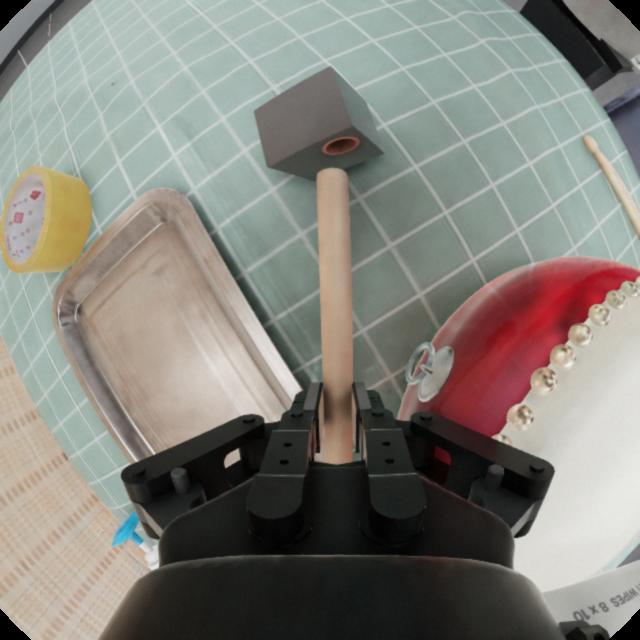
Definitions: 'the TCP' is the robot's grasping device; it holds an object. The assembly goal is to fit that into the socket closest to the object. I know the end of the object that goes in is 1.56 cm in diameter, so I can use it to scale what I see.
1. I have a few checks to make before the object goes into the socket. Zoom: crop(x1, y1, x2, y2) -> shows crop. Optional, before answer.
crop(200, 100, 400, 300)
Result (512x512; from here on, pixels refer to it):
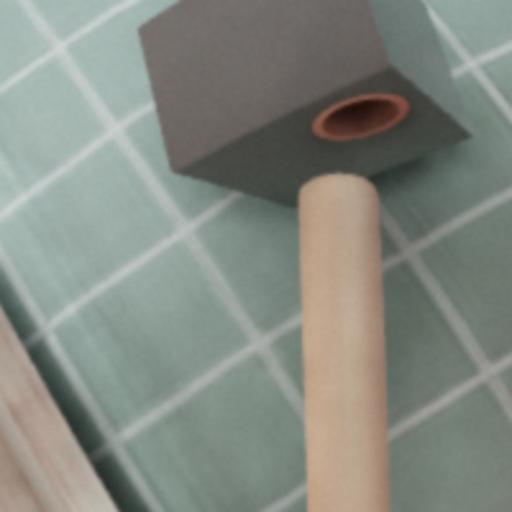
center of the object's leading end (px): (337, 182)
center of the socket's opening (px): (360, 117)
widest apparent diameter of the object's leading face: 73 px
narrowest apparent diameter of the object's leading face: 25 px
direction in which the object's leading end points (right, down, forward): [-0.03, -0.99, -0.13]
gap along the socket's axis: 15.6 mm
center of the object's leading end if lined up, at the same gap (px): (380, 182)
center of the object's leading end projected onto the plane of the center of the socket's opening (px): (318, 116)

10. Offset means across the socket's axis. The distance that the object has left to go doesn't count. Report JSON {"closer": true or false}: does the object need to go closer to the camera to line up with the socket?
{"closer": false}

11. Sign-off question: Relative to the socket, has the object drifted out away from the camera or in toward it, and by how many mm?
In toward the camera, 6.2 mm

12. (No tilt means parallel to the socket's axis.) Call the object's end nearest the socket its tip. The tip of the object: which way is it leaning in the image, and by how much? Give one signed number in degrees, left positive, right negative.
-12°
